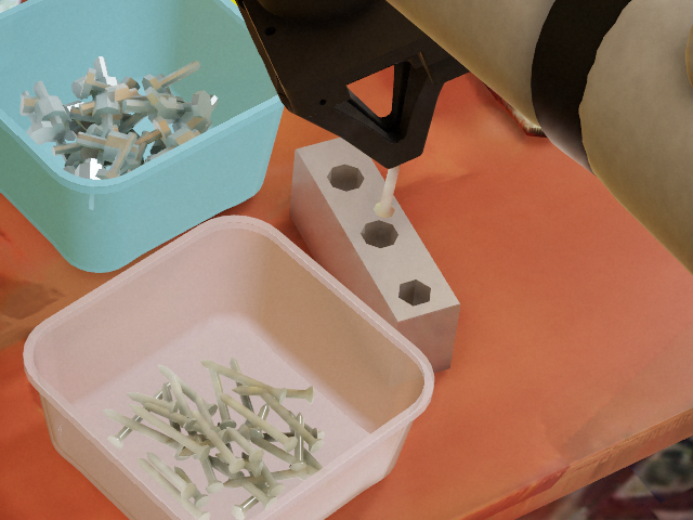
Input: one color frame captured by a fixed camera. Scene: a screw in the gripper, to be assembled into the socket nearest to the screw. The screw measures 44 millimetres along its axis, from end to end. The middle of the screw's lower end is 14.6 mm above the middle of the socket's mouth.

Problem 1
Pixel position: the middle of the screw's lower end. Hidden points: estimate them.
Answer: [383, 212]
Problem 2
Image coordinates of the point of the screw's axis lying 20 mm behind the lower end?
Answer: [393, 172]
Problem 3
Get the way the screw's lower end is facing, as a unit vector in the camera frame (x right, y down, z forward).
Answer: [-0.17, 0.73, 0.66]
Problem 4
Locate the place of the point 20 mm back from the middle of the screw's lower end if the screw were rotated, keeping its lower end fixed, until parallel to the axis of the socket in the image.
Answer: [388, 175]
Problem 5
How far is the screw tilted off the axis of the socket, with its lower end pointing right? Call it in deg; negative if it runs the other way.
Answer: -5
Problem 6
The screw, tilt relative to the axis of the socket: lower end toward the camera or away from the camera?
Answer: Toward
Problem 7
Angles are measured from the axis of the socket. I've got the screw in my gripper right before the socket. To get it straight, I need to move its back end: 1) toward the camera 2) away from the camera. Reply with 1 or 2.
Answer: 1
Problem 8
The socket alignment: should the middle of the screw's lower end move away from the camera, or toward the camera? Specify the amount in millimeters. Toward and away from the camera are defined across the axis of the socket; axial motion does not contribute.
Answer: Away, 2.5 mm
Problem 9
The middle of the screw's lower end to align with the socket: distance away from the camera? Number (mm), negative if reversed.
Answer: 2.5
